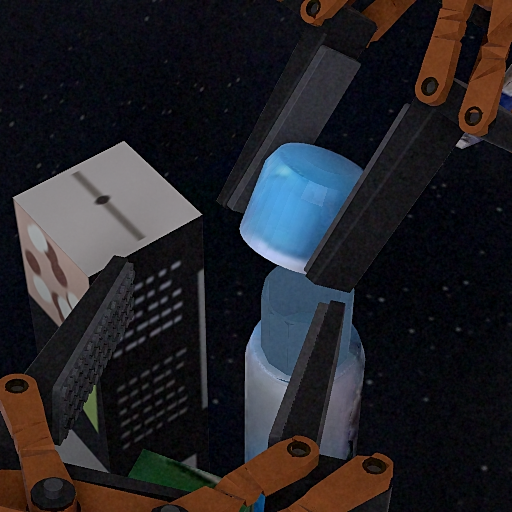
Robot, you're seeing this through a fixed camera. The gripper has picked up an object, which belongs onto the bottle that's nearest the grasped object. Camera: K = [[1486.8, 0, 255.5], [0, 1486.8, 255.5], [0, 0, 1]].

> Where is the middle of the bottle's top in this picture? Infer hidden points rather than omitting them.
[308, 291]

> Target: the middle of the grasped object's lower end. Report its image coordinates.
[293, 245]

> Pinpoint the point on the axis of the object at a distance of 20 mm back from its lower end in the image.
[314, 193]

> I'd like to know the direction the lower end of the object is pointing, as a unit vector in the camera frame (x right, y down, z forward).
[-0.33, 0.85, 0.42]

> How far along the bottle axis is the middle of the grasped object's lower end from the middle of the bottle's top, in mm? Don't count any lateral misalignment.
30.6 mm

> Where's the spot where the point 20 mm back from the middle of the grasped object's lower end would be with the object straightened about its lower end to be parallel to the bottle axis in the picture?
[295, 203]

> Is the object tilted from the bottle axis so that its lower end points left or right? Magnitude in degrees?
17.8 degrees left

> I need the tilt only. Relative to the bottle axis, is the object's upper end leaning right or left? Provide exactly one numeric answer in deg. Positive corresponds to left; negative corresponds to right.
-17.8

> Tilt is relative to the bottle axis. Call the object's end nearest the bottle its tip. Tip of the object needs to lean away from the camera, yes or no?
Yes

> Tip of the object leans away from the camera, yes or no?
No

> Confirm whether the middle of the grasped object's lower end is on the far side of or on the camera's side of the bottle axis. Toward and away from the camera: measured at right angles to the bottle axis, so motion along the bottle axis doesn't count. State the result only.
camera's side

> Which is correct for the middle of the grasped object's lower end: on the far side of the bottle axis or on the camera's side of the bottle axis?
camera's side
